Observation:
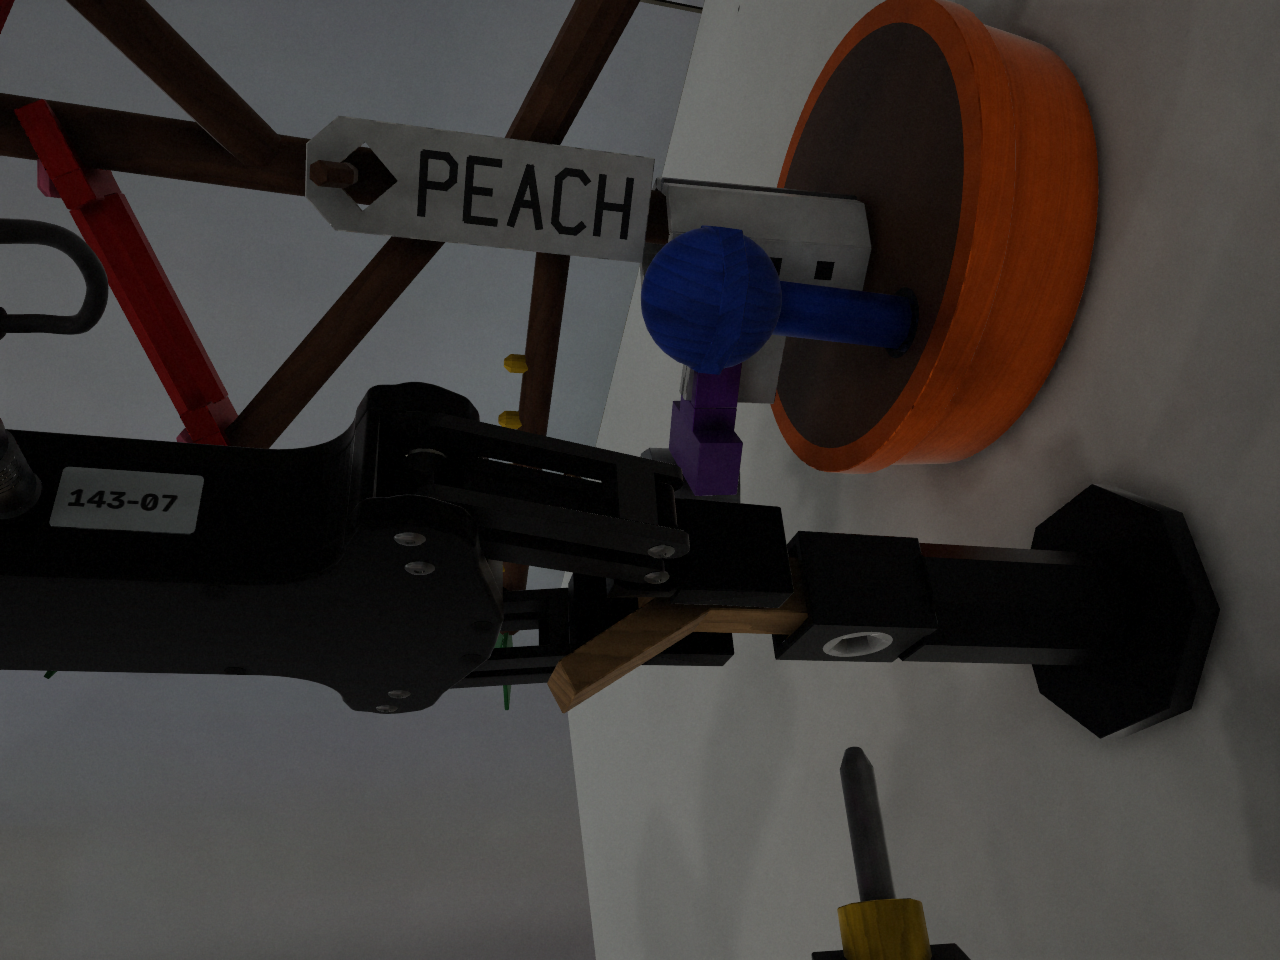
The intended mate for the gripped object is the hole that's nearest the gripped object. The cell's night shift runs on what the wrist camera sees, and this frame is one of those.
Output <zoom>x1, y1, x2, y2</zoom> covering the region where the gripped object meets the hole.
<zoom>650, 620, 980, 950</zoom>
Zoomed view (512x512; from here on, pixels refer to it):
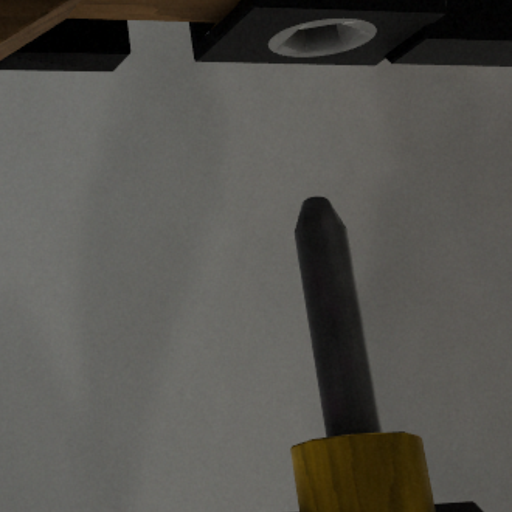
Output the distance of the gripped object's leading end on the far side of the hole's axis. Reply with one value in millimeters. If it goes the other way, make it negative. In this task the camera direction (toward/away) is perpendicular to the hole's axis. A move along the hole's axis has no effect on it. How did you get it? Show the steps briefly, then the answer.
Leading end at (315, 198), hole at (322, 38)
Gap along the axis ≈ 19.6 mm
Pushed straight in, it lands at (288, 50)
Its miss has a component of 7.3 px to the far side
Scale that way ≈ 2.5 px/mm
Offset = 7.3 / 2.5 = 2.9 mm
Answer: +2.9
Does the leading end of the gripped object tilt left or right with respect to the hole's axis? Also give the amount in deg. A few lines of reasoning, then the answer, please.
Leading end at (315, 198)
30 mm back along its center line: (358, 457)
If it were straight, that would be at (360, 457)
The difference has a component of 2.6 px left
At about 8.77 px/mm, that's 2.6 / 8.77 = 0.3 mm
Its back end leans asin(0.3 / 30) = 1° that way, so its leading end points right
Answer: 1° right
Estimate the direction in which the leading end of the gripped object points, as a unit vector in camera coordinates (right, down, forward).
[-0.06, -0.86, 0.50]
